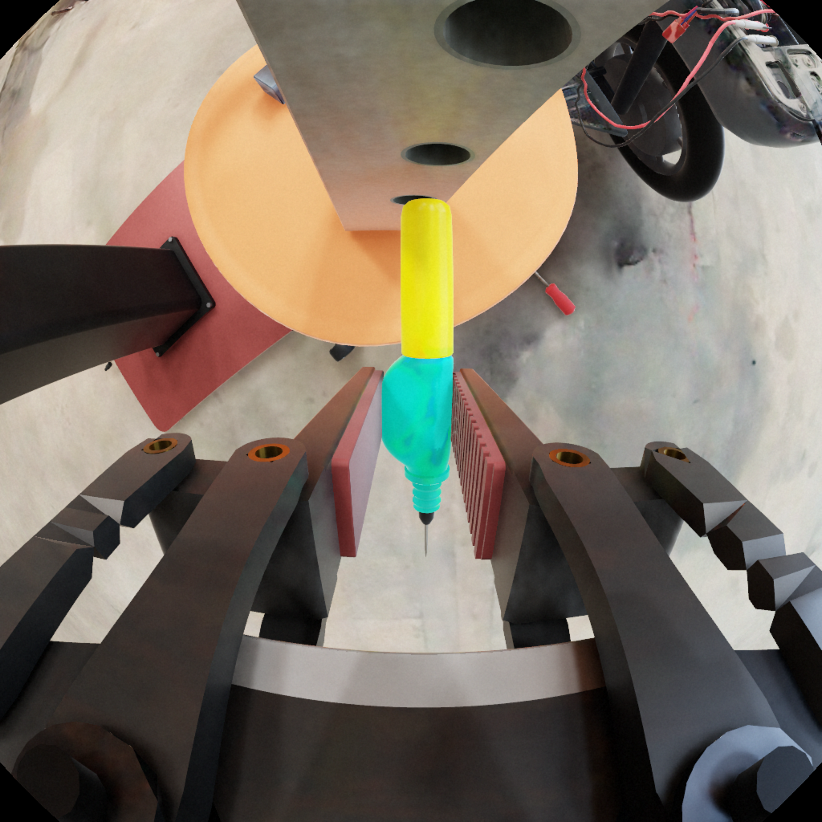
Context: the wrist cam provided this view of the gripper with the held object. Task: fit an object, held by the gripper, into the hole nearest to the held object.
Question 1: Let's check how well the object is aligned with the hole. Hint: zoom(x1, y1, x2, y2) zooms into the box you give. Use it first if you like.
zoom(290, 110, 610, 430)
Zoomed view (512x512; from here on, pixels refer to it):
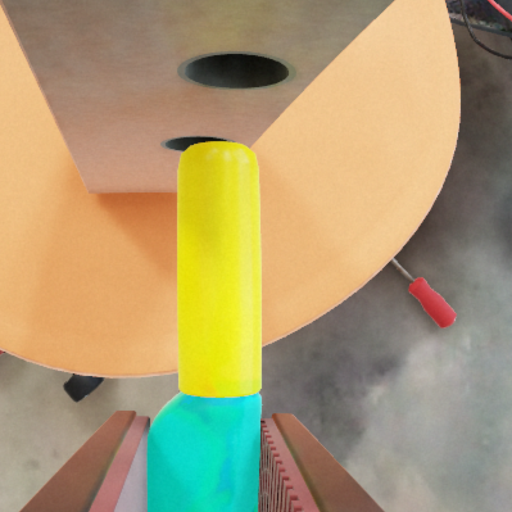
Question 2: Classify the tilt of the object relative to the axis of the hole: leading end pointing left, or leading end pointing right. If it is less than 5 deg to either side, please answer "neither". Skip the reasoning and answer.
neither
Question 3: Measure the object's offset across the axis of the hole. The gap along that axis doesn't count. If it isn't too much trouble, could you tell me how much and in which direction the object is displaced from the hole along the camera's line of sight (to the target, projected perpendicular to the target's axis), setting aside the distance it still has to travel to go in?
7.1 mm away from the camera
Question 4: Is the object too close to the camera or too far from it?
Too far
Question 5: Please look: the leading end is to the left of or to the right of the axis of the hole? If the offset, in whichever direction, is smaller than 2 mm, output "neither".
left
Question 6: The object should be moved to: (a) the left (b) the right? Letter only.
b
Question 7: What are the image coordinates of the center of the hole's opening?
(236, 72)
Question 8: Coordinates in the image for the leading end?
(218, 144)
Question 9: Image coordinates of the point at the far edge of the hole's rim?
(235, 88)
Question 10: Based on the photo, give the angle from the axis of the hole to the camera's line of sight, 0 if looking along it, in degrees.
69 deg
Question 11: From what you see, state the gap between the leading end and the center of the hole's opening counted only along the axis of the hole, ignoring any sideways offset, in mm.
13.0 mm
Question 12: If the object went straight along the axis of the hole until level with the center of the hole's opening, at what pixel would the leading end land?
(218, 84)
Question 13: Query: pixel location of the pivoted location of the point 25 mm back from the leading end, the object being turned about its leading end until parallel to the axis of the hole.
(217, 268)
